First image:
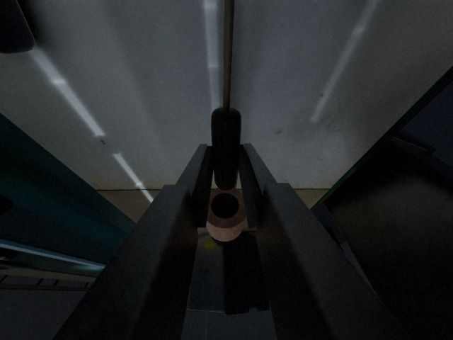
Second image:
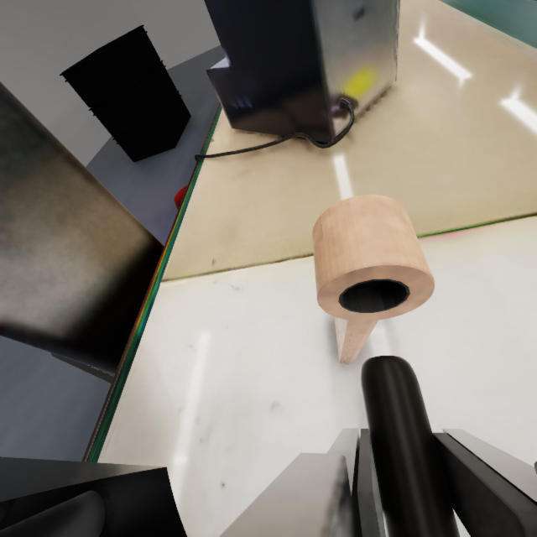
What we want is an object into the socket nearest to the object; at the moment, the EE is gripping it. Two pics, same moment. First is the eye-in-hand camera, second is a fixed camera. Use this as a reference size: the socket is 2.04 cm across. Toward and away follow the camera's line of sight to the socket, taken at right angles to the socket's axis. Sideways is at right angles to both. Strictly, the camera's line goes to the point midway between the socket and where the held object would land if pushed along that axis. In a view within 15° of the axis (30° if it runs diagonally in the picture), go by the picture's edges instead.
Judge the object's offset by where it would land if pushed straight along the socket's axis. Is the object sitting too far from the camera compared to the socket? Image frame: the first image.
Yes
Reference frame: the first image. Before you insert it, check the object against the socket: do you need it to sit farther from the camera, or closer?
Closer
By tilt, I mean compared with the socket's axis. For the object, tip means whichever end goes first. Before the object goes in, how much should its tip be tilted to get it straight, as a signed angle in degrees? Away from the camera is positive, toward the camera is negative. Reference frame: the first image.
-2°
